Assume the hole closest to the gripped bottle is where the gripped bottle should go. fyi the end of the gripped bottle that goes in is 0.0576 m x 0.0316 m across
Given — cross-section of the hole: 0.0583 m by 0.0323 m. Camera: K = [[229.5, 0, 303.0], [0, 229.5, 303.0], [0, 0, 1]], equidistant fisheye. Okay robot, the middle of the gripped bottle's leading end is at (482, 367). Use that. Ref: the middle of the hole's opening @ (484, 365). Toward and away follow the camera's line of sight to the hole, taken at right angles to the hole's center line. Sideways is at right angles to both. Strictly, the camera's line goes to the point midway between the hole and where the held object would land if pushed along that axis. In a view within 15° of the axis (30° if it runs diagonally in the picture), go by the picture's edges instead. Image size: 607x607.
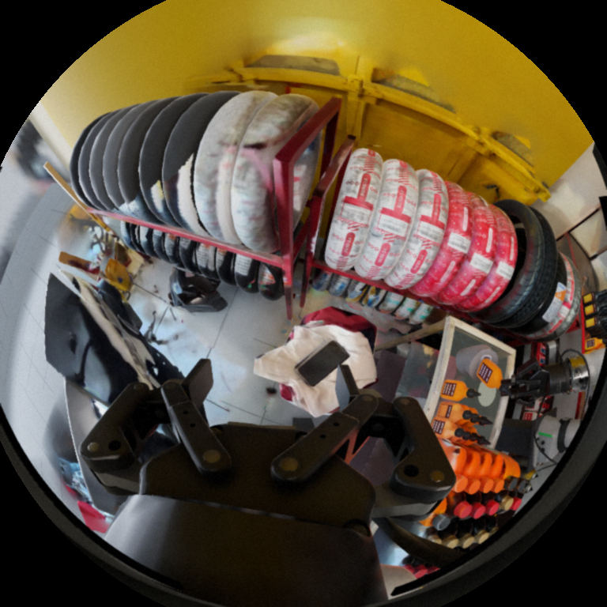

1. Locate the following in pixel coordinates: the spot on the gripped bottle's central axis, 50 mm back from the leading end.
(491, 375)
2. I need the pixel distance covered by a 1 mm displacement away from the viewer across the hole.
0.3
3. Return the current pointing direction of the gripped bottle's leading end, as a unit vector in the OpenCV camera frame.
[0.20, -0.19, 0.96]
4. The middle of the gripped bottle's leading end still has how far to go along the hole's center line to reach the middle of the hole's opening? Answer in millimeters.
Unclear from this far: probably 0 to 19 mm. A closer look would help.
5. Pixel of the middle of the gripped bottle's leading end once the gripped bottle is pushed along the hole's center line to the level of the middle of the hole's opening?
(482, 366)
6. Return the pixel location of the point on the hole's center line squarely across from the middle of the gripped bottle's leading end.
(484, 366)
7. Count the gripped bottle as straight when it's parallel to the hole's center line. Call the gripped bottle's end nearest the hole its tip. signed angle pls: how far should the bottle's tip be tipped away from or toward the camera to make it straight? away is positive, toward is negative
+3°
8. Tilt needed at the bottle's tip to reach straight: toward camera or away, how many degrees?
Away, 3°
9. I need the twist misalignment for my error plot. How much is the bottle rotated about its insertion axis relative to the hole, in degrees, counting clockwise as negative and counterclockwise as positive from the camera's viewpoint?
-7°
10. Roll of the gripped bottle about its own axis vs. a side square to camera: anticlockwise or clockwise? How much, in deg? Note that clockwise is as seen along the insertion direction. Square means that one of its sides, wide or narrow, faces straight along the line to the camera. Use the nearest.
Anticlockwise, 24°
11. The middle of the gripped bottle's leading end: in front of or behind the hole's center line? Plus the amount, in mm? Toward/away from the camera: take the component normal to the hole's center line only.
Unclear from this view: somewhere between 13.0 mm in front and 3.0 mm behind. I'd look again from closer, or from another side.
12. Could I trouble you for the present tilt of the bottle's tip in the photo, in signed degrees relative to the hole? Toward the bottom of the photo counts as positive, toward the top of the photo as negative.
+4°
